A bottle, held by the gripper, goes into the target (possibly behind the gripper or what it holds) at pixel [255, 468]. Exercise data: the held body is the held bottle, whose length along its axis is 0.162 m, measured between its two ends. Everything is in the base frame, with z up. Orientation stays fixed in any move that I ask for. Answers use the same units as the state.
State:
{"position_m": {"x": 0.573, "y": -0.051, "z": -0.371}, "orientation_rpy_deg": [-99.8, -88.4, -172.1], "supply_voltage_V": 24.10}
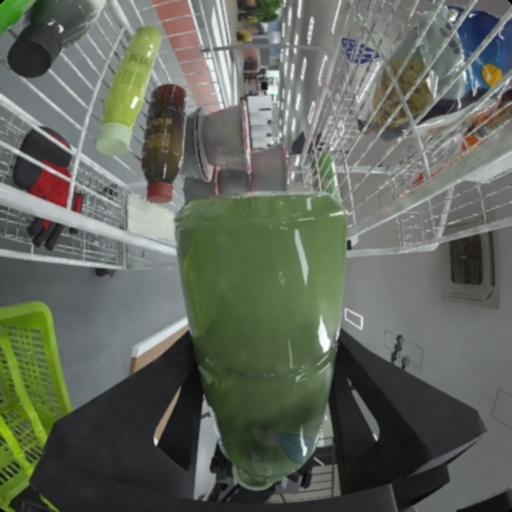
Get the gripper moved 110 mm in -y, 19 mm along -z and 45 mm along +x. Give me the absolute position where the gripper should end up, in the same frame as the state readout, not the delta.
{"x": 0.618, "y": -0.161, "z": -0.390}
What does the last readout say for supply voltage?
24.10 V
